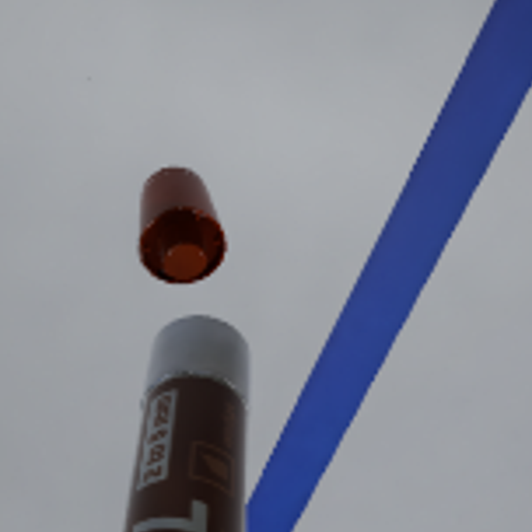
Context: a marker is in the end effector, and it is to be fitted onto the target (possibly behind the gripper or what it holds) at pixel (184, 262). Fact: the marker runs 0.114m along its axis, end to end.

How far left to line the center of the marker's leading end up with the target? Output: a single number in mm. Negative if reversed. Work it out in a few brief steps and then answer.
Leading end at [200, 356], target at [184, 262]
Gap along the axis ≈ 31.2 mm
Pushed straight on, it lands at [184, 262]
Its miss has a component of 0.3 px right
Scale that way ≈ 4.98 px/mm
Offset = 0.3 / 4.98 = 0.1 mm
Answer: 0.1

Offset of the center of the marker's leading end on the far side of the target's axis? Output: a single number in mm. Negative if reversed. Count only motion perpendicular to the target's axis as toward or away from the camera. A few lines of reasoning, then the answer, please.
Leading end at [200, 356], target at [184, 262]
Gap along the axis ≈ 31.2 mm
Pushed straight on, it lands at [184, 262]
Its miss has a component of 0.2 px towards the camera
Scale that way ≈ 4.18 px/mm
Offset = 0.2 / 4.18 = 0.0 mm
Answer: 0.0

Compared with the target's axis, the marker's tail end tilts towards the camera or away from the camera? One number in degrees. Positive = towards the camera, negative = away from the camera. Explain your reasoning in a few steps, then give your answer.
Leading end at [200, 356]
30 mm back along its center line: [189, 472]
If it were straight, that would be at [219, 478]
The difference has a component of 8.9 px towards the camera
At about 4.88 px/mm, that's 8.9 / 4.88 = 1.8 mm
Its tail end leans asin(1.8 / 30) = 3° that way, so its leading end points away from the camera
Answer: 3

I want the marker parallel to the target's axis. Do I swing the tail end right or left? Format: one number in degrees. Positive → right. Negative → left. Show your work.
Leading end at [200, 356]
30 mm back along its center line: [189, 472]
If it were straight, that would be at [219, 478]
The difference has a component of 29.3 px left
At about 6.65 px/mm, that's 29.3 / 6.65 = 4.4 mm
Its tail end leans asin(4.4 / 30) = 8° that way, so its leading end points right
Answer: 8
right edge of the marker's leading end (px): [250, 353]
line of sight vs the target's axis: 33 degrees
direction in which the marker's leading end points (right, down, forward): [0.14, -0.49, 0.86]
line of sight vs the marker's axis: 35 degrees
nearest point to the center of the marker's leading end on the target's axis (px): [199, 357]
